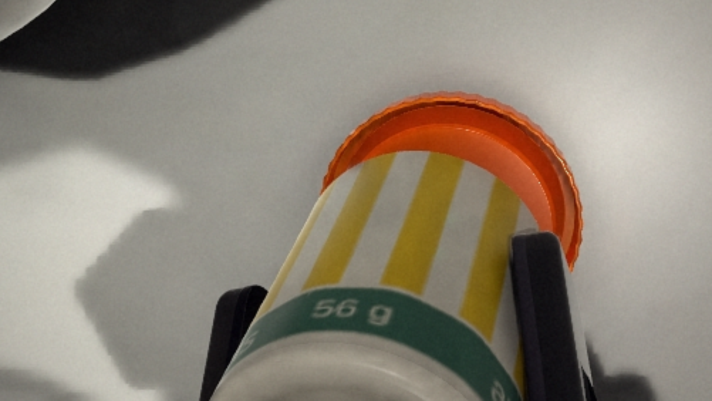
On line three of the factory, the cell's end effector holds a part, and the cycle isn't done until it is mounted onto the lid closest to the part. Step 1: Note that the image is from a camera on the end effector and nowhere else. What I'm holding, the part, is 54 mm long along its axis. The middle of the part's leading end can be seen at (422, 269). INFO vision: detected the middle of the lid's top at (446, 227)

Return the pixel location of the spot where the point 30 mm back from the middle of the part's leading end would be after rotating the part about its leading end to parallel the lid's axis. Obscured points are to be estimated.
(395, 371)
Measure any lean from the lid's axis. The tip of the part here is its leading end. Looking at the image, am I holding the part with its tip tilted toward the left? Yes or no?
No
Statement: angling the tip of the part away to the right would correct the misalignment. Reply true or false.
false
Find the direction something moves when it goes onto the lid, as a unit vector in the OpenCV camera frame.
[0.15, -0.32, 0.93]
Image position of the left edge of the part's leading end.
(303, 237)
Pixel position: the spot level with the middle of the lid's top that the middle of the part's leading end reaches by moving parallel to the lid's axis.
(427, 247)
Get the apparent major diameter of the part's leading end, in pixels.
251 px
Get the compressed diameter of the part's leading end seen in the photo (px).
221 px
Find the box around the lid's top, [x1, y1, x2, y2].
[342, 125, 556, 321]
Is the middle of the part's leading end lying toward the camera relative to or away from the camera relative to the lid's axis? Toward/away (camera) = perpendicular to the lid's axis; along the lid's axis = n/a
away
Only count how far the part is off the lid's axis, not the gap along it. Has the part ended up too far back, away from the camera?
Yes
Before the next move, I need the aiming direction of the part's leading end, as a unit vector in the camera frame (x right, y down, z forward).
[0.18, -0.30, 0.94]
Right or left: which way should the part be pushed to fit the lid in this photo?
It should be pushed to the right.
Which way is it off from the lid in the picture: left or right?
Left
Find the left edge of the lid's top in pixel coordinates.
(341, 201)
